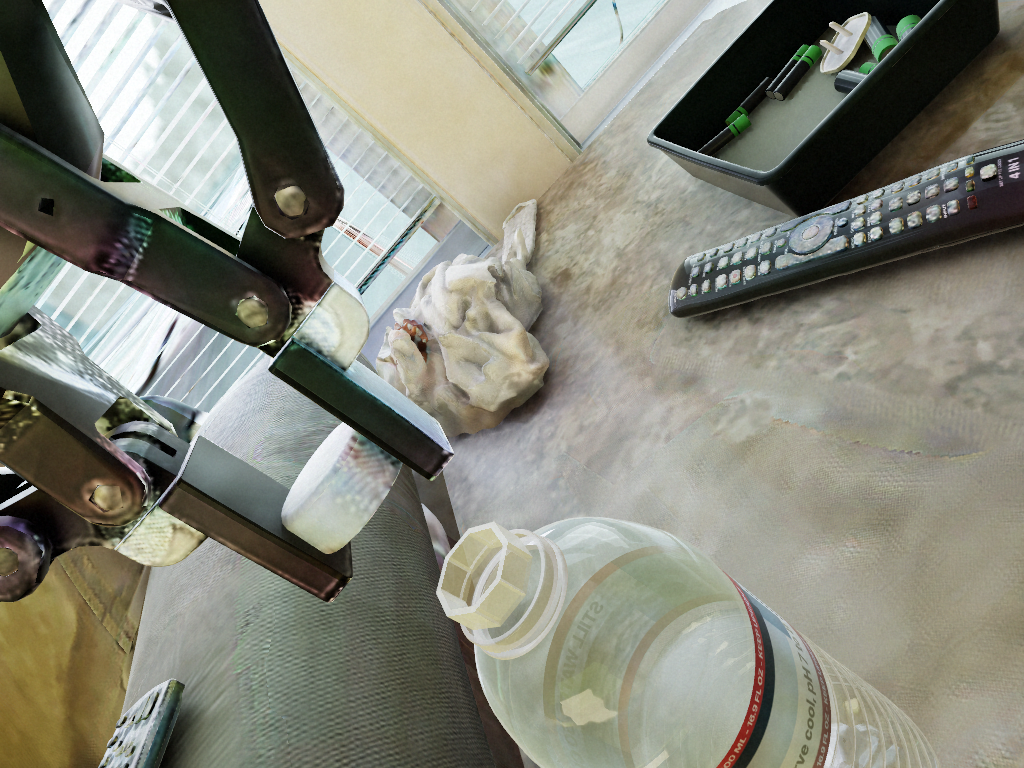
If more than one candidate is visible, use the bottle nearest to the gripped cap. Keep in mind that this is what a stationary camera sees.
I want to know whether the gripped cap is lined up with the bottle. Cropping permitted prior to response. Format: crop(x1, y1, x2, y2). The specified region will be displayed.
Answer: crop(290, 380, 560, 650)
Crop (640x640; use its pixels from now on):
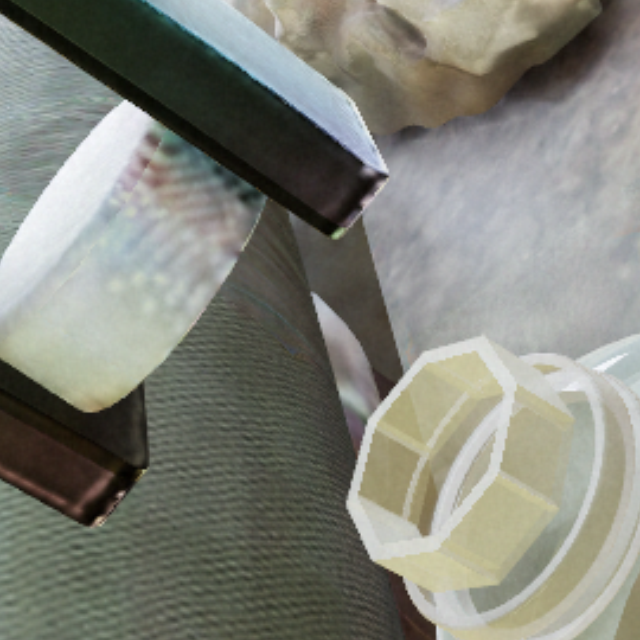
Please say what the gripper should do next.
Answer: Tilt the gripped cap's back end 3° down in the image and 9° toward the camera, pivoting on its leading end. Move the gripped cap 2 mm down in the image and 6 mm toward the camera. Then push it straight on.
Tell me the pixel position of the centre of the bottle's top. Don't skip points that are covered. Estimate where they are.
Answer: [429, 445]
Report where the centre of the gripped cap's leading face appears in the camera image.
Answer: [177, 271]
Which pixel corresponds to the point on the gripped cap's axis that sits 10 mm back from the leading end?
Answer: [78, 206]
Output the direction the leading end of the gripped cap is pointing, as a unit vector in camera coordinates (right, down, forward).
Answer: [0.73, 0.59, 0.34]
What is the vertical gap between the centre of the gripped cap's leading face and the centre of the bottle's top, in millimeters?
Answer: 27 mm
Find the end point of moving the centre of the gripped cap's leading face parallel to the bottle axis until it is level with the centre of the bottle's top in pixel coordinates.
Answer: [410, 407]
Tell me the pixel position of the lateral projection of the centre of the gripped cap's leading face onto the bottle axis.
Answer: [188, 307]
